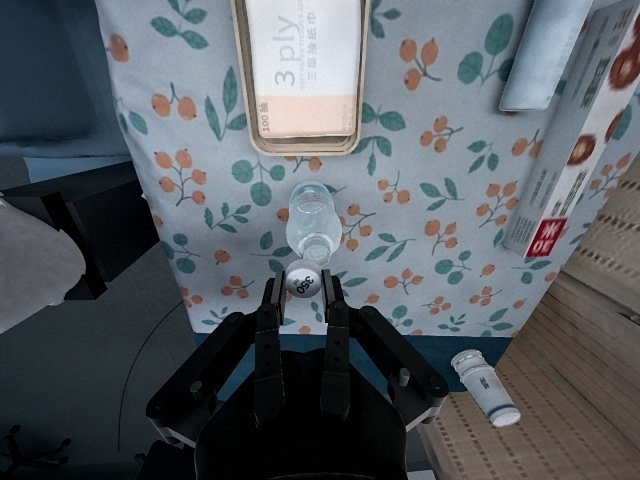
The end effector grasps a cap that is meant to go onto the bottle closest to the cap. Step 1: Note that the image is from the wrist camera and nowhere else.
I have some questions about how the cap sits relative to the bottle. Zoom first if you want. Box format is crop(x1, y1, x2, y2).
crop(240, 220, 340, 320)
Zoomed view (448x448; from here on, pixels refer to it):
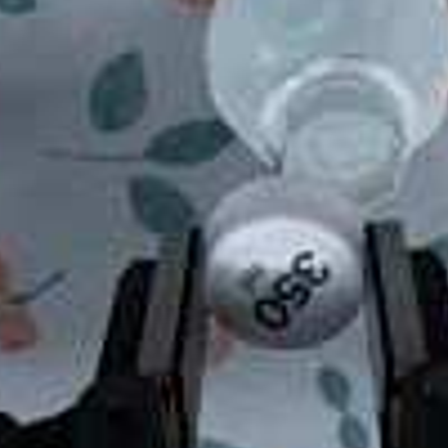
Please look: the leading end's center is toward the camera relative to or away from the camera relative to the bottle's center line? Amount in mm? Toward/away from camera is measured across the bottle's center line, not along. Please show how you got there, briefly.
Leading end at [287, 240], bottle at [344, 165]
Gap along the axis ≈ 7.5 mm
Pushed straight on, it lands at [286, 217]
Its miss has a component of 48.9 px away from the camera
Scale that way ≈ 4.36 px/mm
Offset = 48.9 / 4.36 = 11.2 mm
Answer: 11.2 mm away
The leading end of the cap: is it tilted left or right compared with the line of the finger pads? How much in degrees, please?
3 deg right
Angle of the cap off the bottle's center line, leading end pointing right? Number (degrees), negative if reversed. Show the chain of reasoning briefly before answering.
Leading end at [287, 240]
10 mm back along its center line: [284, 273]
If it were straight, that would be at [287, 274]
The difference has a component of 3.3 px left
At about 5.6 px/mm, that's 3.3 / 5.6 = 0.6 mm
Its back end leans asin(0.6 / 10) = 3° that way, so its leading end points right
Answer: 3
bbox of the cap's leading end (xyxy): [208, 174, 365, 302]
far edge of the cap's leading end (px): [291, 302]
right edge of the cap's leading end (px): [365, 238]
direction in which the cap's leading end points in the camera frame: [-0.01, -0.46, 0.89]
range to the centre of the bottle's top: 19.3 cm
